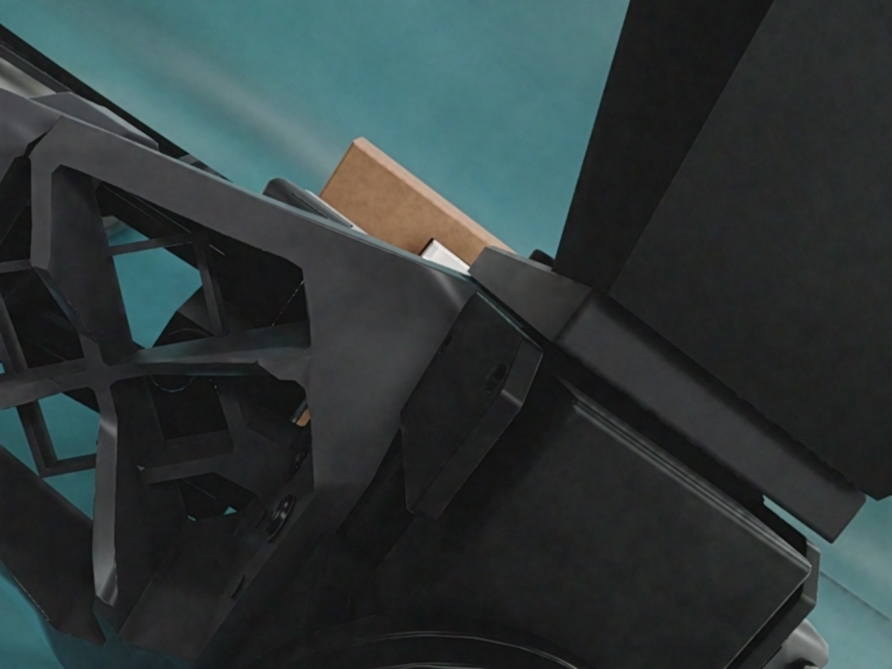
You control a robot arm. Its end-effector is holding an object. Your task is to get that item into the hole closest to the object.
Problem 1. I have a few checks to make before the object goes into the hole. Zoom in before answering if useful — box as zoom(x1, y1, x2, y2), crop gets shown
zoom(320, 190, 550, 420)
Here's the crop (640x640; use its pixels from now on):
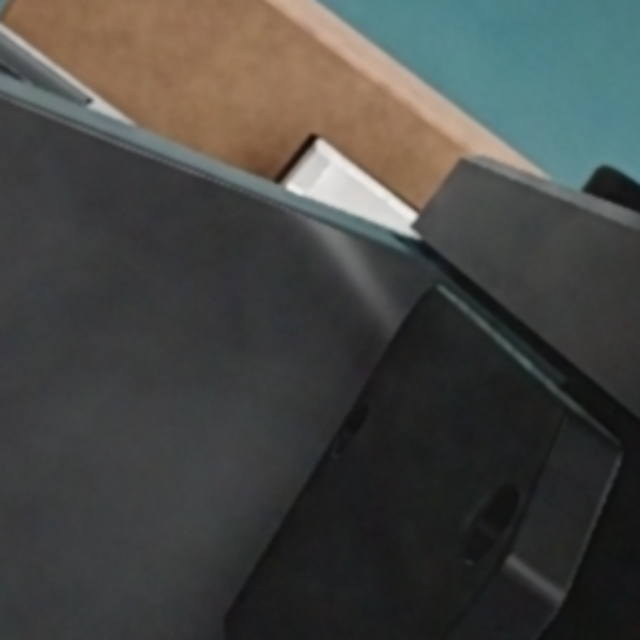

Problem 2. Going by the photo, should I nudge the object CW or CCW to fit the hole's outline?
Nudge it 2° CCW.

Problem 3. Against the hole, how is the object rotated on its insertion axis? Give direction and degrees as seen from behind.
Clockwise 2°

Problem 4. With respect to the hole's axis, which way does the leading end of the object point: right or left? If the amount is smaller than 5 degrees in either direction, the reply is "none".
none

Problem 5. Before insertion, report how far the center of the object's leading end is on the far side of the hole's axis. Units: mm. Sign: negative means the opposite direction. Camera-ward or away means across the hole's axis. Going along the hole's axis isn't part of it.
-3.0

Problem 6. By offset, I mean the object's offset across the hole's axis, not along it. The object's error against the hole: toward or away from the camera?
Toward

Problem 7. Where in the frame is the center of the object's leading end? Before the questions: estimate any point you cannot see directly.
[309, 274]

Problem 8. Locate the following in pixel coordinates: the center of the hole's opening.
[309, 280]

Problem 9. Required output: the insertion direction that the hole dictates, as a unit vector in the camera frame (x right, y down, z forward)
[0.04, -0.42, 0.91]

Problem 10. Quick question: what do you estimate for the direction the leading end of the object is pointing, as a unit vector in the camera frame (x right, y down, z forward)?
[0.03, -0.40, 0.92]

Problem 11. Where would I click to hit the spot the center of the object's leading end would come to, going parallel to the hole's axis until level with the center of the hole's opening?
[313, 258]

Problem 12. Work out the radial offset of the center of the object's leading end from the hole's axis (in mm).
3.0
